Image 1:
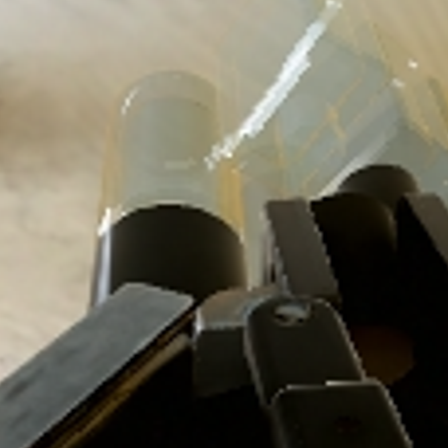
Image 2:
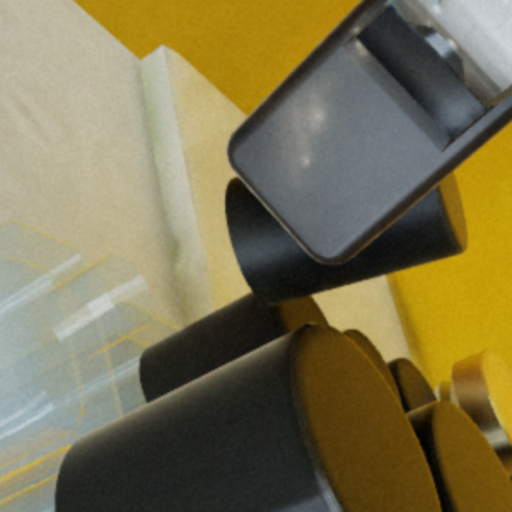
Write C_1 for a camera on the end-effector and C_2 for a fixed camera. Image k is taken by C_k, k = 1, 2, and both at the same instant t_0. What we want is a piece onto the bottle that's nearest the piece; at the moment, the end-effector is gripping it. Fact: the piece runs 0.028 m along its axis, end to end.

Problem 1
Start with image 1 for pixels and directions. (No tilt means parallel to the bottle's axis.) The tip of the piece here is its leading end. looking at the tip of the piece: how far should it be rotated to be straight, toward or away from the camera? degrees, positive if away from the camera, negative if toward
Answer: +12°
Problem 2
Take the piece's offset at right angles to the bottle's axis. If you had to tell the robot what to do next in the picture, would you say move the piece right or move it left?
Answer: I'd say move it left.
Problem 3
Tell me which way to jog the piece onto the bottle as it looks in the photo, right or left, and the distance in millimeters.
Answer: Left, 2 millimeters
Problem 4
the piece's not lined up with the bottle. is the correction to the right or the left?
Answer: to the left
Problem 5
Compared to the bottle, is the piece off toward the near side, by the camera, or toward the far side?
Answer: Toward the far side, 4 mm.
